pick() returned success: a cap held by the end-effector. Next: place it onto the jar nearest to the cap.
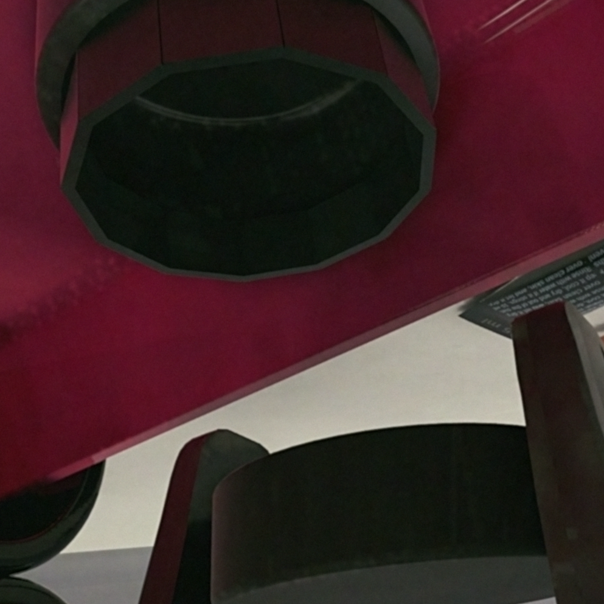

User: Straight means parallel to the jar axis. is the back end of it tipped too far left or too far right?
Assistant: left

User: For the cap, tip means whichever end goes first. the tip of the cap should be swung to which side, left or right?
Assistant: left

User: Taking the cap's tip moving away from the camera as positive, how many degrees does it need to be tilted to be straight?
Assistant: -3°

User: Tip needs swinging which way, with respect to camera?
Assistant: Toward the camera.

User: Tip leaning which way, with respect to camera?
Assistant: Away from the camera.

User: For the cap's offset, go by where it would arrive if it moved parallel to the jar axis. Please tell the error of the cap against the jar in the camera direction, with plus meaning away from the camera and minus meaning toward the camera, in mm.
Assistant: +24 mm

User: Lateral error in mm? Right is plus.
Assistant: 11 mm
